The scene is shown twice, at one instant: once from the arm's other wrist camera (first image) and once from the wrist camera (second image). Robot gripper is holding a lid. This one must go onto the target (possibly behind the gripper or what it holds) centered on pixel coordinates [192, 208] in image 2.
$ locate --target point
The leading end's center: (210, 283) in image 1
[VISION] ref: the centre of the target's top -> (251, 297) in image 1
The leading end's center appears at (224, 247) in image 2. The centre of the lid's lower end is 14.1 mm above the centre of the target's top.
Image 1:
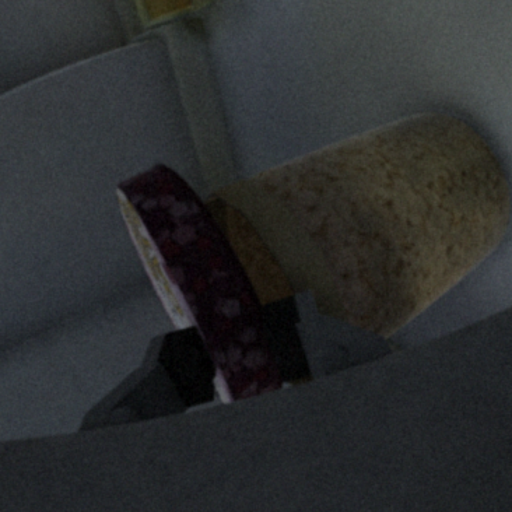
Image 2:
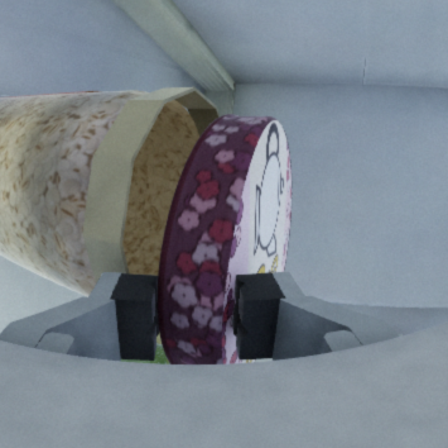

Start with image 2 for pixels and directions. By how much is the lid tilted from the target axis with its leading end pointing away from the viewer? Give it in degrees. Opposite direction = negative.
1
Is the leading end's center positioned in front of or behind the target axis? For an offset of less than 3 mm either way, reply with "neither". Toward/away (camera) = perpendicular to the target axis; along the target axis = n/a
behind
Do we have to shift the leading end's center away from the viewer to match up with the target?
no
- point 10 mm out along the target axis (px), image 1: (230, 307)
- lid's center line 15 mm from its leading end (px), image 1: (177, 300)
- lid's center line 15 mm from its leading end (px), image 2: (261, 252)
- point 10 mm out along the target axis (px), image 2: (215, 211)
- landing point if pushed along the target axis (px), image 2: (191, 241)
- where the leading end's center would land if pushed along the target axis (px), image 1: (240, 267)
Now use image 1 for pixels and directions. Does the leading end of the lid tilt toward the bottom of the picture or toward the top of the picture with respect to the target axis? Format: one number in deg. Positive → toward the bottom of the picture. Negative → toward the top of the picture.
-1
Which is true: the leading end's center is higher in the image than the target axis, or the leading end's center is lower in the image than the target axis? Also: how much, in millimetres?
higher, 12.9 mm
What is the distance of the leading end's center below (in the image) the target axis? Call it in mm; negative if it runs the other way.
-12.9
